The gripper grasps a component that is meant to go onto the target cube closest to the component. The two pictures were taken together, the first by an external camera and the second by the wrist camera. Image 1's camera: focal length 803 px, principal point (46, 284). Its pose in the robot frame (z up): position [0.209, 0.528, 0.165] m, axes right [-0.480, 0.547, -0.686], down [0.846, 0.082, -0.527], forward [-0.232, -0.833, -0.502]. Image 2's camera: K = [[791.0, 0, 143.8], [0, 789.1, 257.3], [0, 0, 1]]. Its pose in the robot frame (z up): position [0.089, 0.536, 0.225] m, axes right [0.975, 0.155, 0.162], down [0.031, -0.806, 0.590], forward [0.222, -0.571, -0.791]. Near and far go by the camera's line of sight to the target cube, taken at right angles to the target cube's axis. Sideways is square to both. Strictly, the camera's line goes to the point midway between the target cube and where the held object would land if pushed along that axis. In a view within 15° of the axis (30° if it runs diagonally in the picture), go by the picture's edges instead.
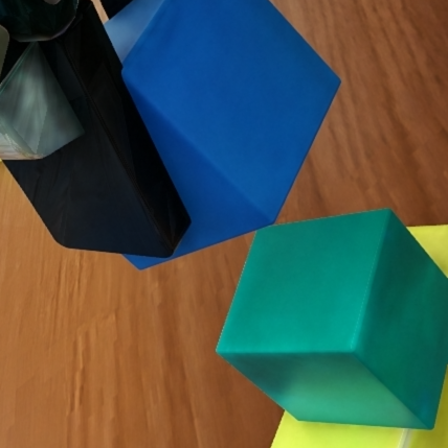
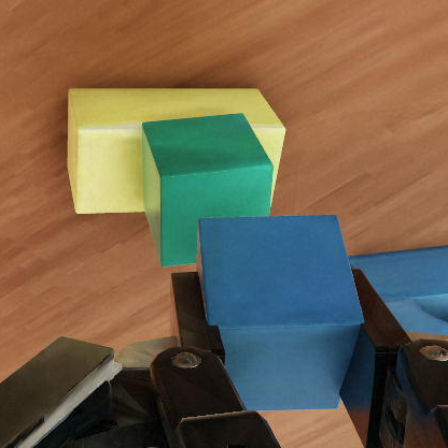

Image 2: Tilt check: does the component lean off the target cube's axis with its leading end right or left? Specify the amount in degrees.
12° right
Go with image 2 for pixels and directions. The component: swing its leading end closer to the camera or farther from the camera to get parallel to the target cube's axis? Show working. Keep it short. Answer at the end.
Leading end at (261, 262)
20 mm back along its center line: (272, 335)
If it were straight, that would be at (288, 321)
The difference has a component of 8.7 px farther from the camera
At about 3.48 px/mm, that's 8.7 / 3.48 = 2.5 mm
Its back end leans asin(2.5 / 20) = 7° that way, so its leading end points closer to the camera
=> Farther
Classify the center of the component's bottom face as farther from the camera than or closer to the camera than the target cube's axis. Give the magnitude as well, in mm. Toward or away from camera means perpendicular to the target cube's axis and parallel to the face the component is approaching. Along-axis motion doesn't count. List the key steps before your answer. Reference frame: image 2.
Image 2: leading end at (261, 262), target cube at (216, 218)
Image 1: leading end at (236, 181), target cube at (298, 281)
Let g be the gap along the axis, d the offset away from image 2's camera, and s the offset to the right in image 2
s ≈ 5.4 mm
In image 2 it looks 12.8 mm out along the axis: 0.6 g + 0.8 d - 0.02 s = 12.8
In image 1 it looks 4.0 mm across the axis (right is positive): -0.89 d - 0.46 s = 4.0
Solving: g = 31.2 mm, d = -7.3 mm
=> 7.3 mm closer
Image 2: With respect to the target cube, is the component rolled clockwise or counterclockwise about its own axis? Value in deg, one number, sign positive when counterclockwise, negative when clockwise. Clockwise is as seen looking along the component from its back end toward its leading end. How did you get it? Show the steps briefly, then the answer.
Across its leading end, its midline runs from (195, 264) to (326, 260)
Matched to the target cube, that would run from (195, 263) to (326, 261)
So it's rolled about 1° counterclockwise
=> 1
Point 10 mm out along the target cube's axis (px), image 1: (268, 251)
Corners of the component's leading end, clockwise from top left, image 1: (207, 149), (344, 80), (276, 225), (139, 272)
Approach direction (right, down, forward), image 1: [0.69, 0.53, 0.50]
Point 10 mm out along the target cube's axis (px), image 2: (225, 240)
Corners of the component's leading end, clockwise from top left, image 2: (197, 216), (337, 212), (316, 303), (193, 306)
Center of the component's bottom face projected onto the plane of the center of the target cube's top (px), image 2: (226, 188)
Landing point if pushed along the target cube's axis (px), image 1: (340, 289)
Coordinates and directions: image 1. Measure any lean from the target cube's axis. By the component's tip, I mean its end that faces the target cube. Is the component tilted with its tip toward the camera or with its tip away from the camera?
It's tilted 14° with its tip toward the camera.
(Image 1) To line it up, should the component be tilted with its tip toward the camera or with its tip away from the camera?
Tilt it 14° with its tip away from the camera.
